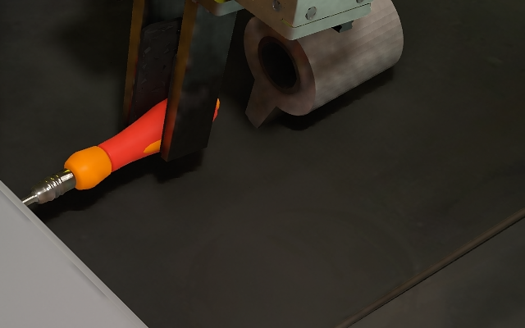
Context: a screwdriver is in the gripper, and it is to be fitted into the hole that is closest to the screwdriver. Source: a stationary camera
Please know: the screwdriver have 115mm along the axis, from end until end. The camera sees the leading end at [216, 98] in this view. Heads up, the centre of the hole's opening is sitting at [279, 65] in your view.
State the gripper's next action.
Move the screwdriver 4 mm toward the viewer. Then push it straight in.
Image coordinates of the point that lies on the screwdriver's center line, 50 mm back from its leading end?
[127, 146]
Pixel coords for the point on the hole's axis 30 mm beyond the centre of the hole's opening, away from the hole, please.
[228, 92]
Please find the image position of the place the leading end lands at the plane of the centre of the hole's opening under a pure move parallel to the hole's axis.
[274, 67]
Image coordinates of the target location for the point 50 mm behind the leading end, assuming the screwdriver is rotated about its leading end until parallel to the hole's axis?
[127, 146]
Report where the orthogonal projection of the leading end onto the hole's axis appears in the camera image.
[220, 97]
